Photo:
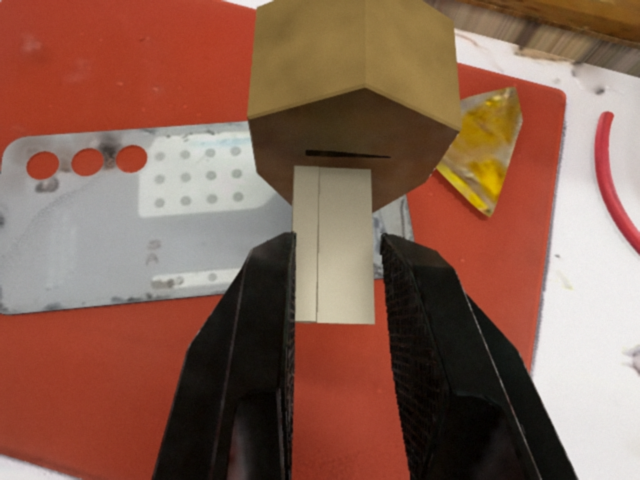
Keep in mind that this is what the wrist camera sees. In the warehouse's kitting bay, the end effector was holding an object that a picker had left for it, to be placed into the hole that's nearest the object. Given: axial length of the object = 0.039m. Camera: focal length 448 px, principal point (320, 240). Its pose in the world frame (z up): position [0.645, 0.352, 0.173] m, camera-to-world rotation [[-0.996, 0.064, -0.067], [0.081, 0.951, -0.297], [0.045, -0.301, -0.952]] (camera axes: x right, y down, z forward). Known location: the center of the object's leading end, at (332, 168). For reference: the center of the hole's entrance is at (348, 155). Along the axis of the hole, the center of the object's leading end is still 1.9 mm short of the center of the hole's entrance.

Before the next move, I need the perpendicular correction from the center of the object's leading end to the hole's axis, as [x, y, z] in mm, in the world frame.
[-3.6, 0.4, 3.5]
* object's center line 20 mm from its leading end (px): (332, 243)

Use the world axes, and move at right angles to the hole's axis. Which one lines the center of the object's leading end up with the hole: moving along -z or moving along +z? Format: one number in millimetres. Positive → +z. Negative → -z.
3.5
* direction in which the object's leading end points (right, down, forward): [0.02, -0.94, 0.33]

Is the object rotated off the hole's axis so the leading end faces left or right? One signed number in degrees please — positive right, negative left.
-1

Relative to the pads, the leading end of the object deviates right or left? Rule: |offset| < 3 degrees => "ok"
ok

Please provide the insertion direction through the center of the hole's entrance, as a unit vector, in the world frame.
[-0.11, -0.99, 0.00]
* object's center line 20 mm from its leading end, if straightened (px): (331, 243)

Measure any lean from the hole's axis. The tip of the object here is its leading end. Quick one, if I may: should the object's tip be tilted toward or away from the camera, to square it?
Toward

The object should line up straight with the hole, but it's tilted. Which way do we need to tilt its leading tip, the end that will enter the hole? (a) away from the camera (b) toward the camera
b
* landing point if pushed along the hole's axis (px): (332, 161)
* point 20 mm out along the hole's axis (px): (347, 232)

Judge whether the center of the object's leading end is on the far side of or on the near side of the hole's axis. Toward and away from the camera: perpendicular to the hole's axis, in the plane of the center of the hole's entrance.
far side

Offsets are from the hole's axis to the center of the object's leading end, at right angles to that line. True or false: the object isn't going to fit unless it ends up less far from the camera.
True

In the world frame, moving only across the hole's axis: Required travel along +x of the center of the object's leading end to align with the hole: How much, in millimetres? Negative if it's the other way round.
-3.6
